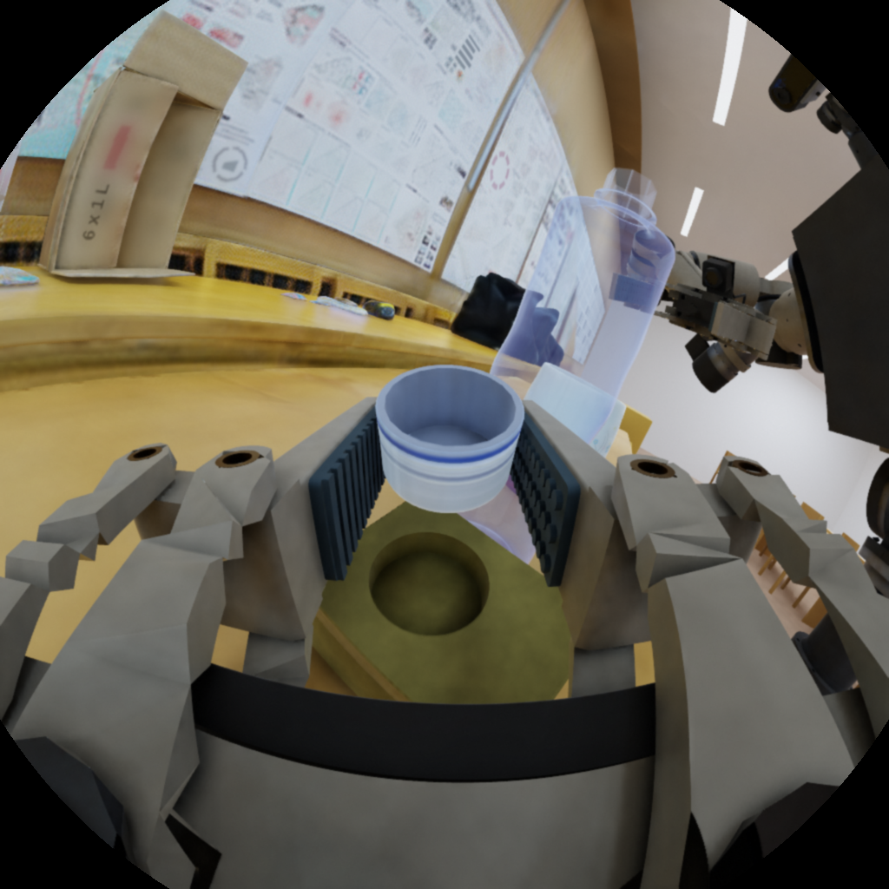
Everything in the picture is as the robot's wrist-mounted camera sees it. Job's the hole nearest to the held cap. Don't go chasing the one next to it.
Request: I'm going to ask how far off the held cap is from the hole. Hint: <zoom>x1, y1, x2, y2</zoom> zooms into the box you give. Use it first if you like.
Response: <zoom>280, 340, 610, 670</zoom>
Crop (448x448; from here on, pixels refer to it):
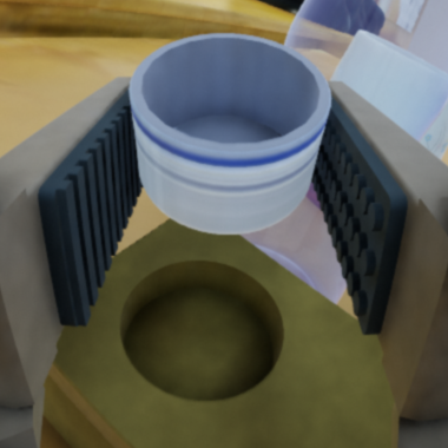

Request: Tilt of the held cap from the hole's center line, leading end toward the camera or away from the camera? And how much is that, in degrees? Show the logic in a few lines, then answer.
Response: Leading end at (225, 170)
20 mm back along its center line: (230, 86)
If it were straight, that would be at (238, 83)
The difference has a component of 4.4 px toward the camera
At about 3.13 px/mm, that's 4.4 / 3.13 = 1.4 mm
Its tail end leans asin(1.4 / 20) = 4° that way, so its leading end points away from the camera
Final answer: away, 4 degrees

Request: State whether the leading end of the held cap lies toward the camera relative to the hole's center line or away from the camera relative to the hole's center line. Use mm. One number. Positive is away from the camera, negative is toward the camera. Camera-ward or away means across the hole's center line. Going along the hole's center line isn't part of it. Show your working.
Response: Leading end at (225, 170), hole at (202, 325)
Gap along the axis ≈ 34.2 mm
Pushed straight in, it lands at (209, 272)
Its miss has a component of 52.8 px away from the camera
Scale that way ≈ 3.52 px/mm
Offset = 52.8 / 3.52 = 15.0 mm
Final answer: +15.0

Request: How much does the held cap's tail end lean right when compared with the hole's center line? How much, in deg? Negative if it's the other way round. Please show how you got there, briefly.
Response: Leading end at (225, 170)
20 mm back along its center line: (230, 86)
If it were straight, that would be at (238, 83)
The difference has a component of 7.1 px left
At about 5.93 px/mm, that's 7.1 / 5.93 = 1.2 mm
Its tail end leans asin(1.2 / 20) = 3° that way, so its leading end points right
Final answer: -3

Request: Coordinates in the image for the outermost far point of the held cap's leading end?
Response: (233, 116)

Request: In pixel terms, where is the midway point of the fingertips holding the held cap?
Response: (228, 127)

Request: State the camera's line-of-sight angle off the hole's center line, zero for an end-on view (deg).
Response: 30 degrees

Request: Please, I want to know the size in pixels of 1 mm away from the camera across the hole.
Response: 3.8

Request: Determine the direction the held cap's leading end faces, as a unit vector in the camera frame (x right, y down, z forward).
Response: [-0.04, 0.74, 0.68]

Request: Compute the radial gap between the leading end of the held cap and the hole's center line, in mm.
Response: 15.0 mm
